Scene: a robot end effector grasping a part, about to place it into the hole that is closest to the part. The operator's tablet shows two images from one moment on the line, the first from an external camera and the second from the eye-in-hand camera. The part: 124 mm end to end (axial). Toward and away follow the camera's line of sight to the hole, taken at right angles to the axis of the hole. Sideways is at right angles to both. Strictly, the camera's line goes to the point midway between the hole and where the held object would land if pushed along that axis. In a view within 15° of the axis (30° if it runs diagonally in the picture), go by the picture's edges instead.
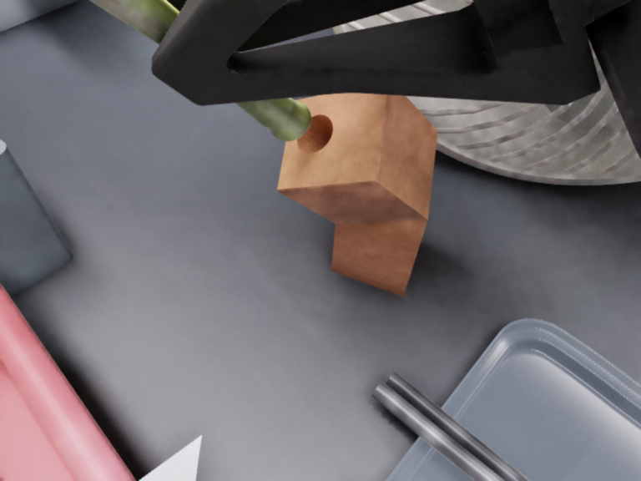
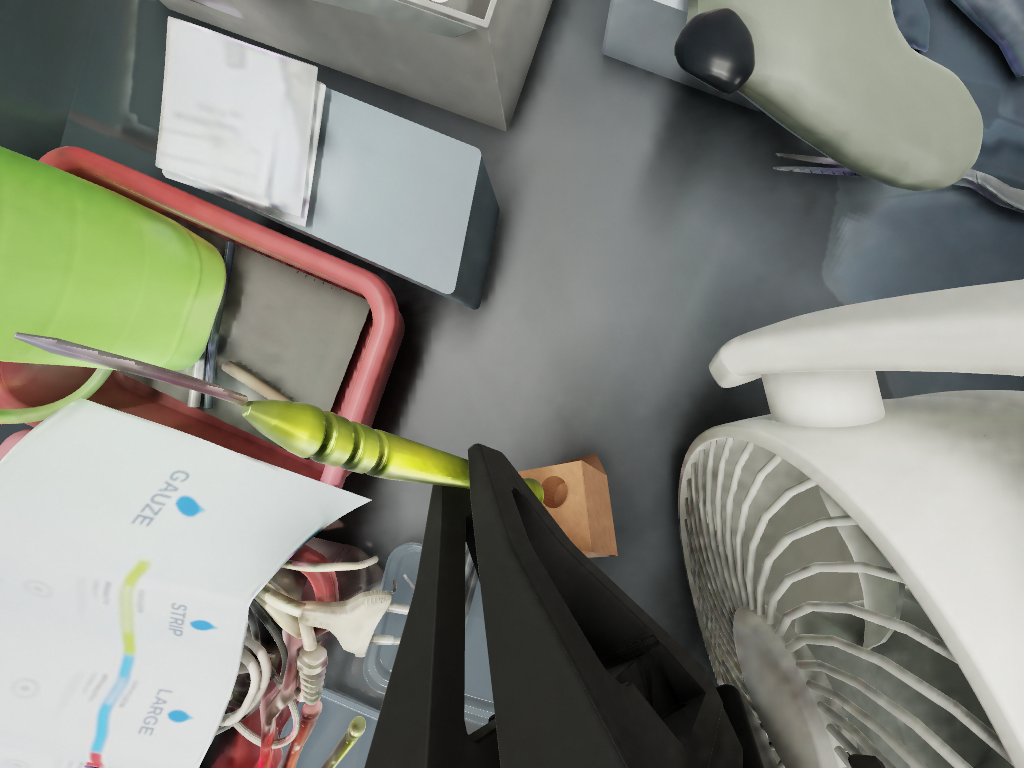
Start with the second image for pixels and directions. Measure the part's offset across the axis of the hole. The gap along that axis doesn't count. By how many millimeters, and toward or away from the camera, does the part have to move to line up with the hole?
1.6 mm toward the camera.
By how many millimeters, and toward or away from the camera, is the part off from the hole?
1.6 mm away from the camera.
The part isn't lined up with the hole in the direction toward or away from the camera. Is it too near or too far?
Too far
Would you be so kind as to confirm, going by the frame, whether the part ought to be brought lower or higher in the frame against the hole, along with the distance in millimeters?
Higher, 3.9 mm
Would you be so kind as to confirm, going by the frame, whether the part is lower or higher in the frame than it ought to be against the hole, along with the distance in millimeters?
Lower, 3.9 mm
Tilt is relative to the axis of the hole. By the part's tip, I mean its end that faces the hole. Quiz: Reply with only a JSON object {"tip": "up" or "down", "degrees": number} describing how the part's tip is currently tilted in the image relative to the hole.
{"tip": "up", "degrees": 2}
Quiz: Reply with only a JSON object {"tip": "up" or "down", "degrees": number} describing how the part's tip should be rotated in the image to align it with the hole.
{"tip": "down", "degrees": 2}
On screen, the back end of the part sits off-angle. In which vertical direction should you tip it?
Up
